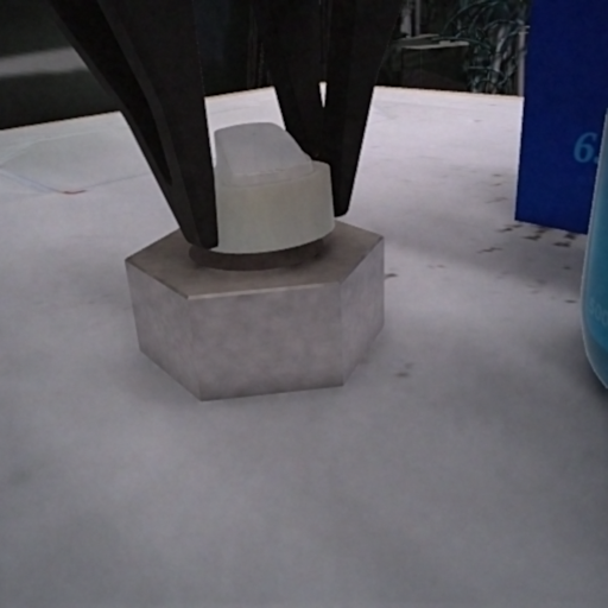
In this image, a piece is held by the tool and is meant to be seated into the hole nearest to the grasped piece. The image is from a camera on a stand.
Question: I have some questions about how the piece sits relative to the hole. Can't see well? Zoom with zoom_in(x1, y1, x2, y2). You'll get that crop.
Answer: zoom_in(140, 80, 420, 360)
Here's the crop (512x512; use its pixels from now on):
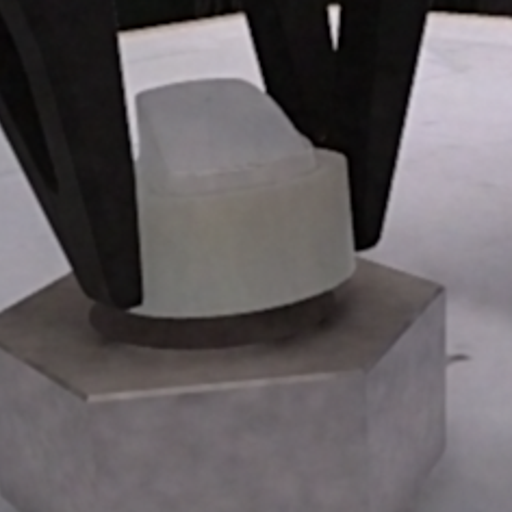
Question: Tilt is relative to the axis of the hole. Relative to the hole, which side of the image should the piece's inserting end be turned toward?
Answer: Left
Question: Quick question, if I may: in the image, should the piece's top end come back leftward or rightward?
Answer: It should come back 4° rightward.
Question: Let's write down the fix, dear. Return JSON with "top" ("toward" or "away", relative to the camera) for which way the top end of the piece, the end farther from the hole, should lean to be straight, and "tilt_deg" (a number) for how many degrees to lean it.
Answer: {"top": "toward", "tilt_deg": 3}
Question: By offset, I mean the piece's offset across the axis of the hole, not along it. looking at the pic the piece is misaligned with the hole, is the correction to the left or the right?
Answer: to the left
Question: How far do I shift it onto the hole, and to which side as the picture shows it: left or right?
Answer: 3.2 mm to the left
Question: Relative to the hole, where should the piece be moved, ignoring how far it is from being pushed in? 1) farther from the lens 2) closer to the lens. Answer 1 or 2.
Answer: 1
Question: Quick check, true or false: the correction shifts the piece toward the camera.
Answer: False
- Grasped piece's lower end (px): [234, 280]
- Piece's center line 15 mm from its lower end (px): [218, 165]
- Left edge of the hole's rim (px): [88, 313]
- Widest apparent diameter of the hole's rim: 247 px
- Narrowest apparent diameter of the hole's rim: 82 px
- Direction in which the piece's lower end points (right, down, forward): [0.12, 0.92, 0.36]
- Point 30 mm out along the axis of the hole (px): [193, 78]
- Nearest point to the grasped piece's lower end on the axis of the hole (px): [209, 270]
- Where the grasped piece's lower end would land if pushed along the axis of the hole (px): [237, 315]
